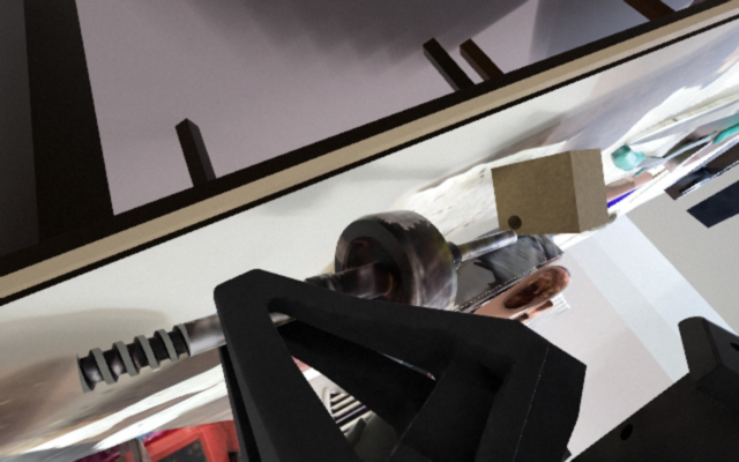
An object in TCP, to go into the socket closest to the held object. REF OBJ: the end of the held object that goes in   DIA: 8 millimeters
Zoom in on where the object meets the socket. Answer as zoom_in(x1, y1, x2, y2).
zoom_in(440, 180, 560, 300)
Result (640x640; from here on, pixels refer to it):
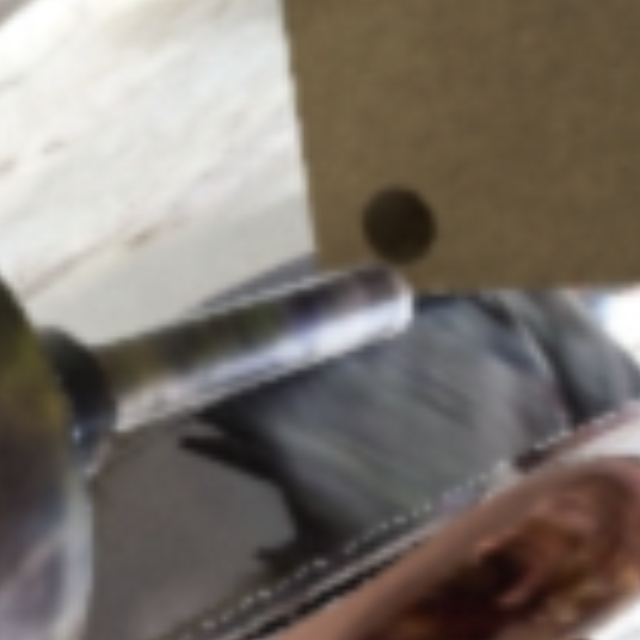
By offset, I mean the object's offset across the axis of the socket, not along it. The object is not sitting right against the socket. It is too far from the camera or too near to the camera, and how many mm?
Too near to the camera, by 5 mm.
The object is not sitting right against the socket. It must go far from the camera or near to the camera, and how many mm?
Far from the camera, by 5 mm.
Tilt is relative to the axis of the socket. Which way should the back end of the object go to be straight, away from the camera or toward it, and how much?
Away from the camera, 5 degrees.
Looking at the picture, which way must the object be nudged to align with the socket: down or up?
Up
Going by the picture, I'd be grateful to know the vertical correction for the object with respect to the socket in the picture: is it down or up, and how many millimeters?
Up, 7 mm
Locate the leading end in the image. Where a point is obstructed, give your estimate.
(379, 299)
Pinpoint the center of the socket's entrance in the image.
(398, 226)
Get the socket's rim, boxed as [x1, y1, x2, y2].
[362, 186, 435, 265]
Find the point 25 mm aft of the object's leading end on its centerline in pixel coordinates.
(250, 339)
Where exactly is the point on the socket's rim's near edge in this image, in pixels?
(433, 215)
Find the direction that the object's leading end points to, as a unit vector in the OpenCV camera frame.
[0.76, -0.15, 0.63]
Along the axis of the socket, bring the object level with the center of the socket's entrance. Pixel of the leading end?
(457, 274)
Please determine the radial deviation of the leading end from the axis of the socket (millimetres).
8
